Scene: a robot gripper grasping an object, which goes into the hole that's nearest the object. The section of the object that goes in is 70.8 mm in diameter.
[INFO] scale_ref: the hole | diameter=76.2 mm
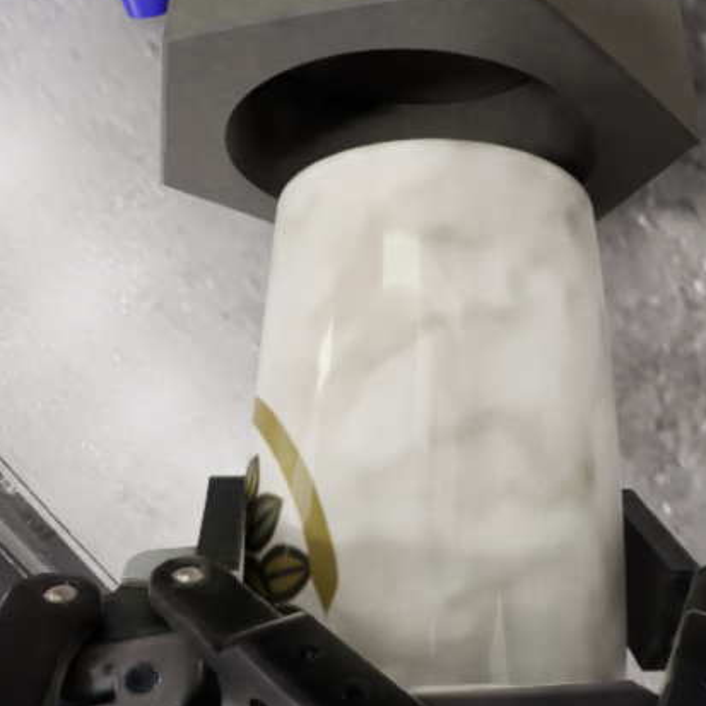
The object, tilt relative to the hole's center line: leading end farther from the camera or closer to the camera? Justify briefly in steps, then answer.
If it were straight, the object would be seen about 64° from end-on
It's seen about 68° from end-on
Its rear end leans 68 - 64 = 4° farther from the camera, so its leading end points closer to the camera
Answer: Closer

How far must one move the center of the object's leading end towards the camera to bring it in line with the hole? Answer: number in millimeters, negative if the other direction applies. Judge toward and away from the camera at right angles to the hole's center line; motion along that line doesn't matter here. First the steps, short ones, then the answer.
Leading end at [434, 201], hole at [411, 156]
Gap along the axis ≈ 6.9 mm
Pushed straight in, it lands at [434, 173]
Its miss has a component of 16.2 px farther from the camera
Scale that way ≈ 2.21 px/mm
Offset = 16.2 / 2.21 = 7.3 mm
Answer: 7.3

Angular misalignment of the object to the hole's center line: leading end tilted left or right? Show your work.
Leading end at [434, 201]
50 mm back along its center line: [434, 437]
If it were straight, that would be at [427, 434]
The difference has a component of 7.0 px right
At about 5.05 px/mm, that's 7.0 / 5.05 = 1.4 mm
Its rear end leans asin(1.4 / 50) = 2° that way, so its leading end points left
Answer: Left

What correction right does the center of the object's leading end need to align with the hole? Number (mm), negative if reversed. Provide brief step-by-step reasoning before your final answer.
Leading end at [434, 201], hole at [411, 156]
Gap along the axis ≈ 6.9 mm
Pushed straight in, it lands at [434, 173]
Its miss has a component of 24.1 px right
Scale that way ≈ 4.78 px/mm
Offset = 24.1 / 4.78 = 5.0 mm
Answer: -5.0
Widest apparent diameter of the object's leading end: 304 px
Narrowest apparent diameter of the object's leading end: 116 px
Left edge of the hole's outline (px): [228, 155]
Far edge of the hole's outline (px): [412, 229]
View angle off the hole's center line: 61°
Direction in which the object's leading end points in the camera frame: [0.03, -1.00, 0.03]
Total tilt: 4°
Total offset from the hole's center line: 8.9 mm
